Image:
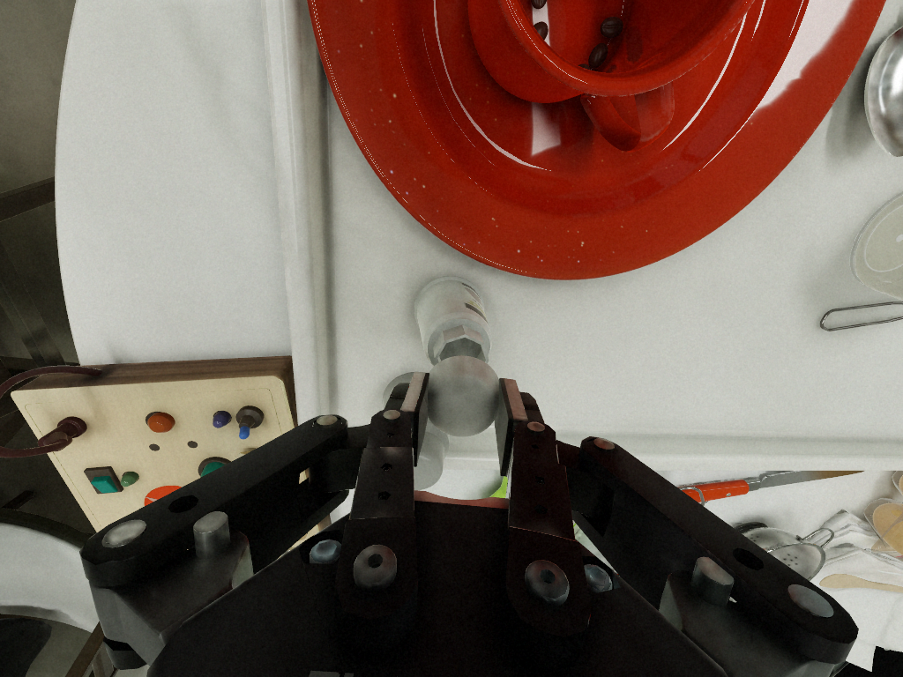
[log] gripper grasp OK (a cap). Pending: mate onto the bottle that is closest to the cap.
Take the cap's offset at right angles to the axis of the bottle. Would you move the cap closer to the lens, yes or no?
Yes
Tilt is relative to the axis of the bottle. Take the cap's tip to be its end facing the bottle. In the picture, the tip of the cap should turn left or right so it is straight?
left
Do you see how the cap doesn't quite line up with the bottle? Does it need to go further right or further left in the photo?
It needs to go further right.
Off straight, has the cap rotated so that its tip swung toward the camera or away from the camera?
Away from the camera
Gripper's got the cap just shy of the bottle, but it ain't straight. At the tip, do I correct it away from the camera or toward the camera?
Toward
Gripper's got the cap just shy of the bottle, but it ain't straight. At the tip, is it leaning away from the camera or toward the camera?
Away
